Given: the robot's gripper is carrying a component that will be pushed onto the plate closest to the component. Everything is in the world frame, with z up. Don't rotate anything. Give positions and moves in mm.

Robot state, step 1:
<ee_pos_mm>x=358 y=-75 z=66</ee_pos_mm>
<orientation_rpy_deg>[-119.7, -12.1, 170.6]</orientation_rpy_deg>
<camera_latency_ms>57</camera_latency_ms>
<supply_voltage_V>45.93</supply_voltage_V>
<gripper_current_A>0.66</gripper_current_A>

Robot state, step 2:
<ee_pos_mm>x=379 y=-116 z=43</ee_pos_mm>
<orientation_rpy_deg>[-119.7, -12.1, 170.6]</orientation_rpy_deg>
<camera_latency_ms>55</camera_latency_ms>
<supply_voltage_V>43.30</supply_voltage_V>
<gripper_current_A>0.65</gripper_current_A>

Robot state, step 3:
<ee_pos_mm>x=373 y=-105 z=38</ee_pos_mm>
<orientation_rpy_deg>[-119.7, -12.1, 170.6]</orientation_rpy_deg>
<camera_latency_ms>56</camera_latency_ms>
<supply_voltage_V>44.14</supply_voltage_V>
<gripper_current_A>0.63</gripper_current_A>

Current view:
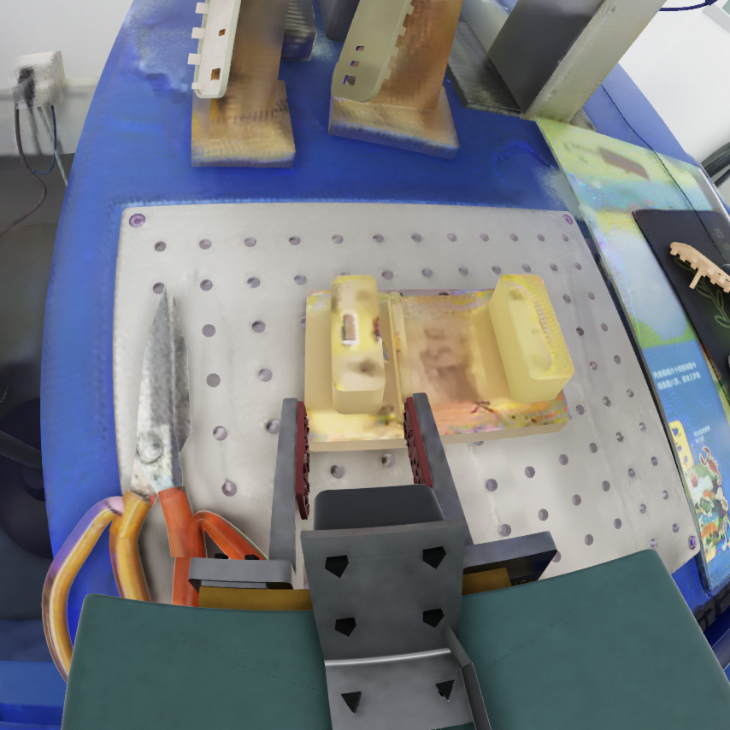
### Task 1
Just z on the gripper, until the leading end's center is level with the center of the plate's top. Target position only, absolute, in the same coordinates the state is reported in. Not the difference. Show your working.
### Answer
Now at x=373 y=-105 z=38
Move by x=0 y=0 z=-21
x: 373 + 0 = 373
y: -105 + 0 = -105
z: 38 - 21 = 17
Answer: x=373 y=-105 z=17
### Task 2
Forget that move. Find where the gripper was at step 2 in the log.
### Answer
x=379 y=-116 z=43
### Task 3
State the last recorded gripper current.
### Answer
0.63 A
